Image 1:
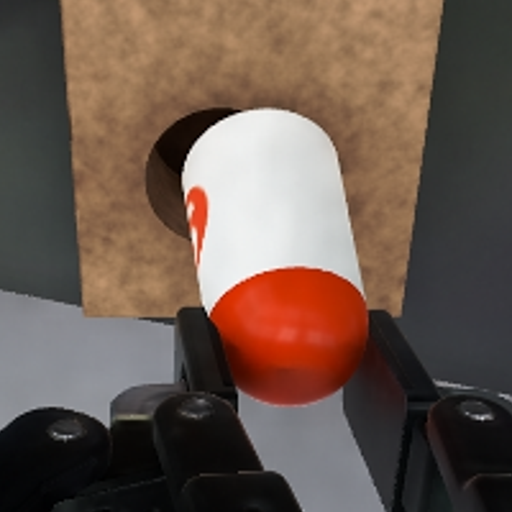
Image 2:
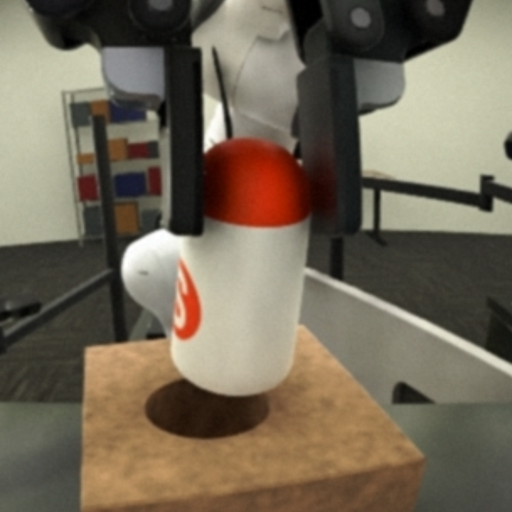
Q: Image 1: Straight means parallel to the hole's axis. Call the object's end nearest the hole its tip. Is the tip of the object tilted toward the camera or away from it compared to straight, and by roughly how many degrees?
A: Toward the camera, 15°
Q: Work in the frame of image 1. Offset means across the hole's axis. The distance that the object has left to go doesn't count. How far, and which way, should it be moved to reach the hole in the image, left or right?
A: 9.0 mm left
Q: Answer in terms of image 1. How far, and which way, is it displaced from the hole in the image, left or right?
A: 9.0 mm right
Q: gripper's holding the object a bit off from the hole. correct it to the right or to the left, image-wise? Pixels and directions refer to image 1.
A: to the left
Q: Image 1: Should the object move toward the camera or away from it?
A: away
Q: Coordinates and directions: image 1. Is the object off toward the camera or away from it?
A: toward
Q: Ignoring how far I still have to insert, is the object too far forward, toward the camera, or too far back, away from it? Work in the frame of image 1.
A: It's too far forward.
